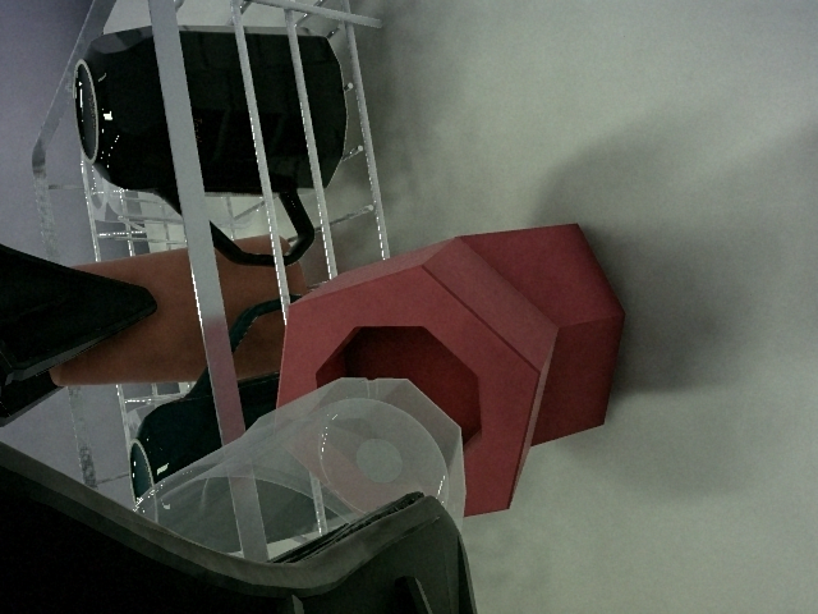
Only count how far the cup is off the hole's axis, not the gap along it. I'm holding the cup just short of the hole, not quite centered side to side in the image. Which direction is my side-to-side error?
Rightward.
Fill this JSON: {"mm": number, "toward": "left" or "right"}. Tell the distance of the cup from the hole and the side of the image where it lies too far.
{"mm": 6, "toward": "right"}
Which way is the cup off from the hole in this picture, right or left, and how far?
Right, 6 mm
